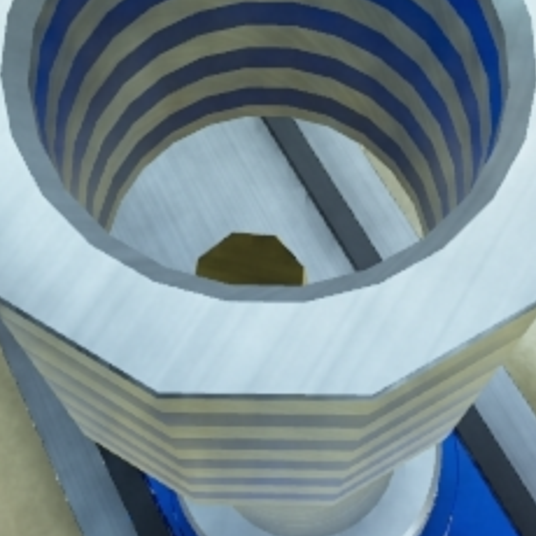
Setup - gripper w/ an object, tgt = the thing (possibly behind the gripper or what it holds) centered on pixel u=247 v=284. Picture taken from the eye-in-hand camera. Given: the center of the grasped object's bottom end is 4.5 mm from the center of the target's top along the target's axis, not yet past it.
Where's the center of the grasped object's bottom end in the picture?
[266, 265]
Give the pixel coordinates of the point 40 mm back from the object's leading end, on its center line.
[268, 75]
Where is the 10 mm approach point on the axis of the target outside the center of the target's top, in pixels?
[235, 249]
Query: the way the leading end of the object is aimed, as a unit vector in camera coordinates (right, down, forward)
[0.00, 0.42, 0.91]
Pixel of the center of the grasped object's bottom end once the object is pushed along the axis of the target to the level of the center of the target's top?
[271, 280]
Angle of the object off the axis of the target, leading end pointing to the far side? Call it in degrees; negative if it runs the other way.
3
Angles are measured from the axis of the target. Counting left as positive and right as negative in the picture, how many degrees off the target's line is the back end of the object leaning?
-5°
